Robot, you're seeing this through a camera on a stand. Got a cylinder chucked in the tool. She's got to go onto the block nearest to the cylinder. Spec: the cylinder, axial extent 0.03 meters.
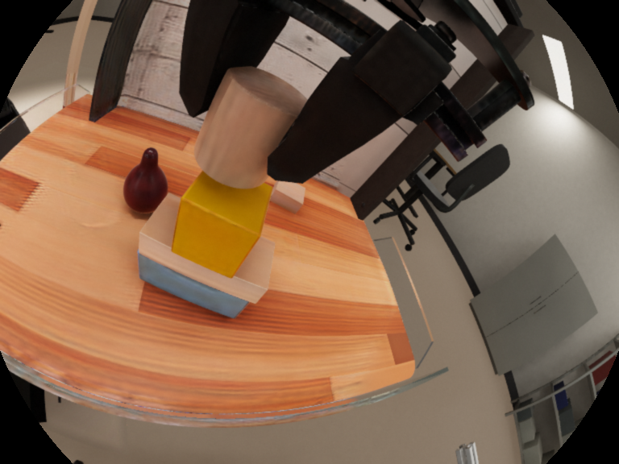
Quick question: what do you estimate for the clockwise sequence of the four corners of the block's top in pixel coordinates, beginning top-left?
(213, 155), (274, 187), (261, 236), (179, 197)
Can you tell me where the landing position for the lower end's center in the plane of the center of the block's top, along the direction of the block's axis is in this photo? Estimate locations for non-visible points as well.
(225, 173)
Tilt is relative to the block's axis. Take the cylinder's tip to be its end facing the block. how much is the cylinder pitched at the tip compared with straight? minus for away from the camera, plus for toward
-6°
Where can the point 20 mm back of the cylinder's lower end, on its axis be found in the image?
(257, 113)
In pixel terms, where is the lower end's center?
(232, 158)
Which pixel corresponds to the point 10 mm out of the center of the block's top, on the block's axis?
(244, 169)
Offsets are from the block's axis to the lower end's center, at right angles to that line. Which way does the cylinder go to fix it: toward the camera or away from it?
Toward the camera, 7.6 mm.
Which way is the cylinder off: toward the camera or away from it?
Away from the camera, 7.6 mm.
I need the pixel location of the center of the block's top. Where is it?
(233, 190)
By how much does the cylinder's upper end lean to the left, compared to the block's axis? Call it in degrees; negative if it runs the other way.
-2
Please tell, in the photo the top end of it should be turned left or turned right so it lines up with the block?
left
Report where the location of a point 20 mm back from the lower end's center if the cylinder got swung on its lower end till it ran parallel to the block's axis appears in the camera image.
(257, 110)
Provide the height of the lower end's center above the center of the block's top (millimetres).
7.0
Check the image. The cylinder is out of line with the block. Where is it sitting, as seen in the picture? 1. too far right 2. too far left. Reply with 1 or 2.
2
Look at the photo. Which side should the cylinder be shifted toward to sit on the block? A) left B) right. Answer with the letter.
B
